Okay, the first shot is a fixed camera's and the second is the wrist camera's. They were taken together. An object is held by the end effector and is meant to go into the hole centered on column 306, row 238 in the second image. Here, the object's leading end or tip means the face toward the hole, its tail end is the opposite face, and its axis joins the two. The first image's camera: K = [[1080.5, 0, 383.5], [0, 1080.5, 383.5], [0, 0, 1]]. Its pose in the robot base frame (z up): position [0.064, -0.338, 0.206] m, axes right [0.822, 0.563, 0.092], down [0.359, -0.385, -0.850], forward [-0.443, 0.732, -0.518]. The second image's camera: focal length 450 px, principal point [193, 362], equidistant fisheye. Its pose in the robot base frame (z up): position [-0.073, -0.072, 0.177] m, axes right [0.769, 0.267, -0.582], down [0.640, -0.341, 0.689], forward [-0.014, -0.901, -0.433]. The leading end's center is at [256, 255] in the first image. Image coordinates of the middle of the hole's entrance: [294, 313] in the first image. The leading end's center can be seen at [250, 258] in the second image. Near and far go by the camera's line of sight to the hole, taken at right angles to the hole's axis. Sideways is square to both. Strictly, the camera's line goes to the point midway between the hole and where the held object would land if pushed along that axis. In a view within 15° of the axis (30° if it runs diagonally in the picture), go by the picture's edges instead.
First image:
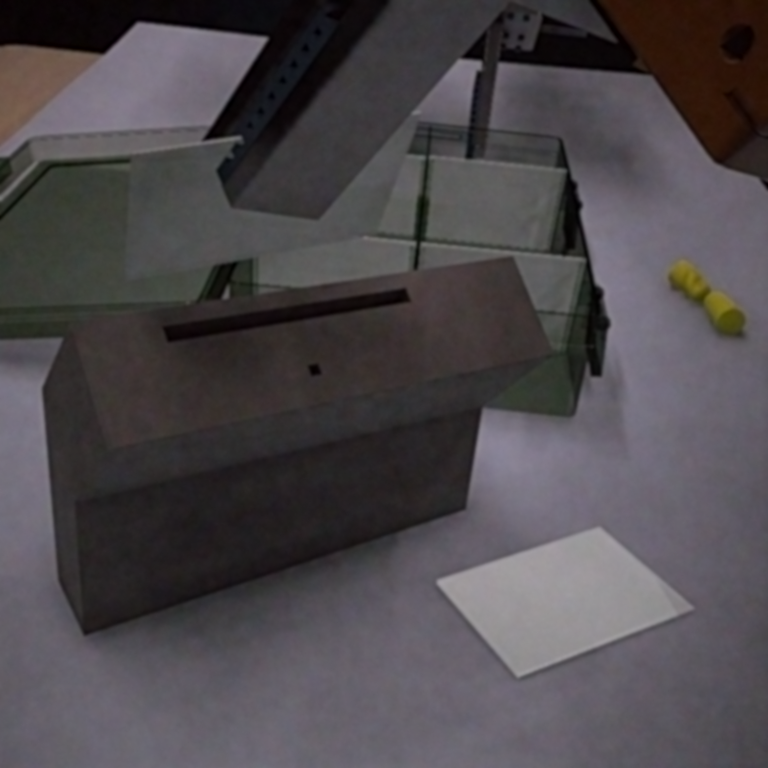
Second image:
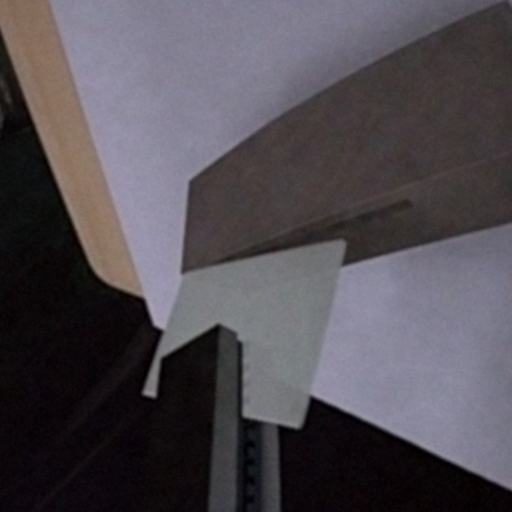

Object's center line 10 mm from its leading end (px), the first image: [263, 227]
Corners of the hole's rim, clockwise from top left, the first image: [161, 326], [406, 287], [411, 302], [167, 343]
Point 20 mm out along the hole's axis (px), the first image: [326, 274]
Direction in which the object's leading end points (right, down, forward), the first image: [-0.25, 0.52, 0.81]
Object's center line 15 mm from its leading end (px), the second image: [235, 311]
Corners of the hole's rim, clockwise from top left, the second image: [225, 264], [407, 198], [415, 206], [235, 268]
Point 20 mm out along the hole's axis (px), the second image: [306, 309]
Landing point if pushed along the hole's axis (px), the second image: [251, 232]
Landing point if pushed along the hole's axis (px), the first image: [246, 270]

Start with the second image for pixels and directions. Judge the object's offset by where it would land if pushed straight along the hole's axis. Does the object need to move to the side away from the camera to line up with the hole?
Yes

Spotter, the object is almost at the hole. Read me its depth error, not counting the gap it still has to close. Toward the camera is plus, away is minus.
+2.9 mm

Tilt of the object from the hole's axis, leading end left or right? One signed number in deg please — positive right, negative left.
+12

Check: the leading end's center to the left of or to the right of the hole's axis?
Left

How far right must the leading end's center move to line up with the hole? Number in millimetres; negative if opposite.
+14.9

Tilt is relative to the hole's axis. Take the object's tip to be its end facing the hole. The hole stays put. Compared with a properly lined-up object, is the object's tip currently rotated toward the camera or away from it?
The tip is rotated 3° away from the camera.

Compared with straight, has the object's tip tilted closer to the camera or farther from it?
Farther from the camera.
